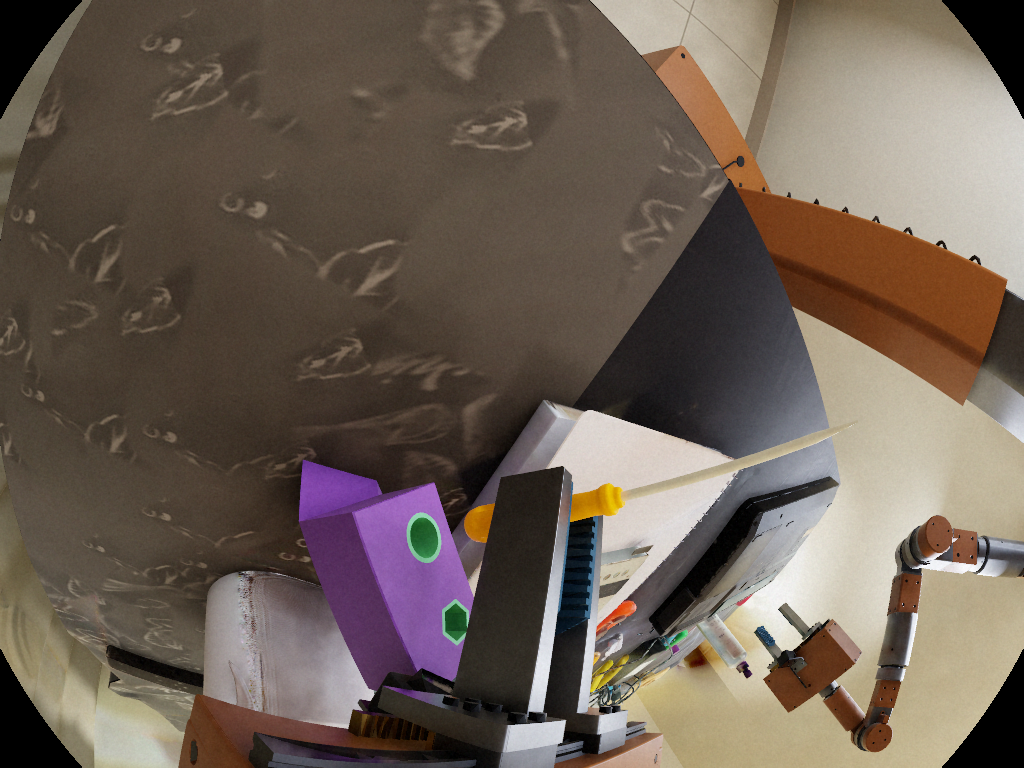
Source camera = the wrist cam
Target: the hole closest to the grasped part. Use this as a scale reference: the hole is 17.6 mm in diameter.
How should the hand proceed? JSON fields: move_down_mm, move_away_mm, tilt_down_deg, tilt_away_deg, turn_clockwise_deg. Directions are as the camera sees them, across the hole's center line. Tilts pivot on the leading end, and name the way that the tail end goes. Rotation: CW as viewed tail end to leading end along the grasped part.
{"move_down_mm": 1.7, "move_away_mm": 4.1, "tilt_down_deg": -1, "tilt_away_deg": 4, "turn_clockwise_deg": 0}
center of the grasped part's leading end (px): (470, 526)
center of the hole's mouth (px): (424, 537)
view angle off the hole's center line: 48.7°
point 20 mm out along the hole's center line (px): (462, 532)
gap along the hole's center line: 27.0 mm
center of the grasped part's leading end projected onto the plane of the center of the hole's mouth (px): (417, 534)
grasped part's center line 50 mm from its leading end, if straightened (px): (598, 499)
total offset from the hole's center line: 4.4 mm
